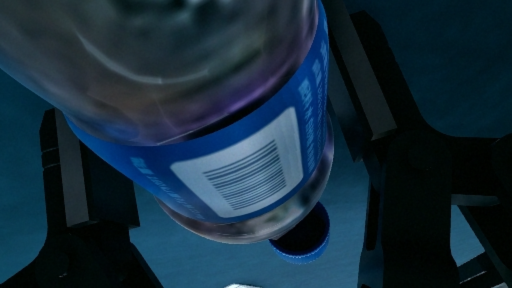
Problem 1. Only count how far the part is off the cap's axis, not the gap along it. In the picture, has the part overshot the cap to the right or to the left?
It has overshot to the left.
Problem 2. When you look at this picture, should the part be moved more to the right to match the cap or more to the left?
right
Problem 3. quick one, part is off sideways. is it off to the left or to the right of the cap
to the left
